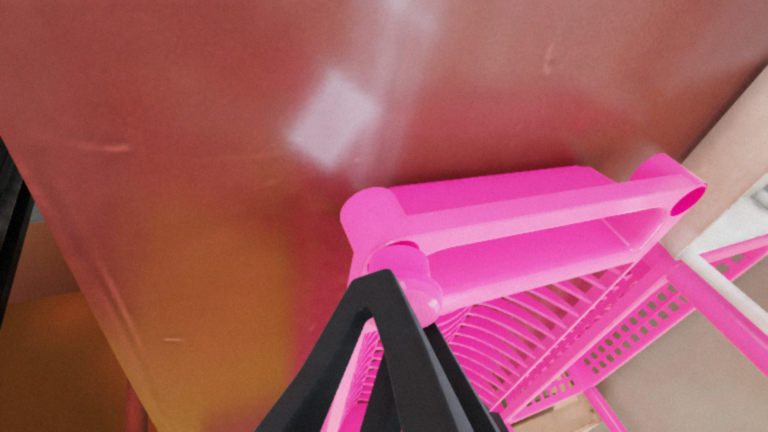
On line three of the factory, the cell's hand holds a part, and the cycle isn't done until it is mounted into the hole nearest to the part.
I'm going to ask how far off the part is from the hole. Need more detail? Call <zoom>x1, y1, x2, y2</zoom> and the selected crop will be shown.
<zoom>280, 170, 460, 350</zoom>
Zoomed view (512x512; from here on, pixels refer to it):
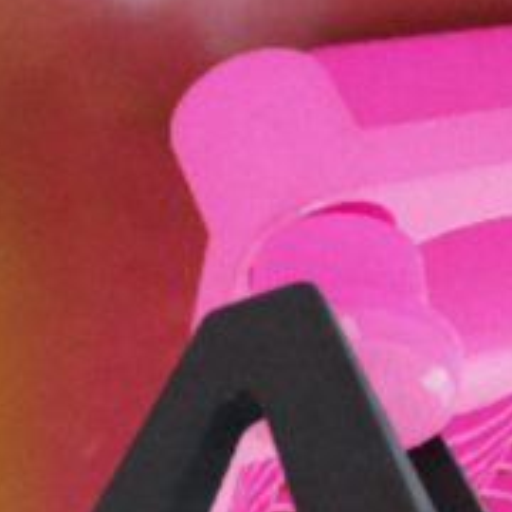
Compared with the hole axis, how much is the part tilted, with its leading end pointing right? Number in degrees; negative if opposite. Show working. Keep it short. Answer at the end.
Leading end at (337, 268)
10 mm back along its center line: (339, 332)
If it were straight, that would be at (369, 330)
The difference has a component of 27.7 px left
At about 8.06 px/mm, that's 27.7 / 8.06 = 3.4 mm
Its tail end leans asin(3.4 / 10) = 20° that way, so its leading end points right
Answer: 20
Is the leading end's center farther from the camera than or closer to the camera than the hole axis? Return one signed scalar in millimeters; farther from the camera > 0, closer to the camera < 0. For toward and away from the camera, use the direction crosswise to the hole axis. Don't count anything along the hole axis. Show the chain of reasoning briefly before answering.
Leading end at (337, 268), hole at (323, 256)
Gap along the axis ≈ 12.2 mm
Pushed straight in, it lands at (302, 200)
Its miss has a component of 59.1 px closer to the camera
Scale that way ≈ 3.91 px/mm
Offset = 59.1 / 3.91 = 15.1 mm
Answer: -15.1
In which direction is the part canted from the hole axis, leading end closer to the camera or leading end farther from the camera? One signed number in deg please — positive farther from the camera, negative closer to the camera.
10
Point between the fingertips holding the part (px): (322, 362)
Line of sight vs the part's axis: 52°
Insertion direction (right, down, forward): [-0.37, -0.69, 0.62]
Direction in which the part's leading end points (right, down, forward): [0.01, -0.70, 0.71]
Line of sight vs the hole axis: 58°
